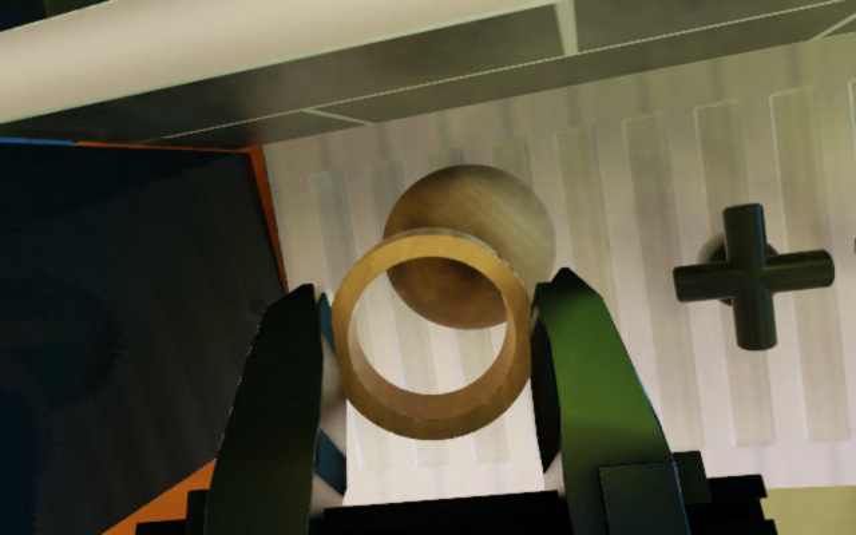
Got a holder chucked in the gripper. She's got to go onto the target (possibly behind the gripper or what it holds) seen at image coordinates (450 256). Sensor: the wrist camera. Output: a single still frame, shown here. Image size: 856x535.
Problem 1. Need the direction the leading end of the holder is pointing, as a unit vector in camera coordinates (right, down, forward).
[0.00, -0.14, 0.99]
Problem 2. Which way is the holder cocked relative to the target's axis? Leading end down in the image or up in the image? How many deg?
Up, 0.2°
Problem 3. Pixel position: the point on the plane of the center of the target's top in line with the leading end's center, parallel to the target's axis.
(436, 317)
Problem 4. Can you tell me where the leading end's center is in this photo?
(431, 322)
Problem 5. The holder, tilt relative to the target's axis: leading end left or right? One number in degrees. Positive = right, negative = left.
-13.1
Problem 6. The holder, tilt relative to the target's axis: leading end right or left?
Left
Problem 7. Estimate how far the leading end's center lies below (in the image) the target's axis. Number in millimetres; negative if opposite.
14
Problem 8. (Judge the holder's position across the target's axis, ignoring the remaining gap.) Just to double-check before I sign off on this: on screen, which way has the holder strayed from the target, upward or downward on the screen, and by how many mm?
Downward, 14 mm
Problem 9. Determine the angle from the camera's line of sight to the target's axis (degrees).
13.2°
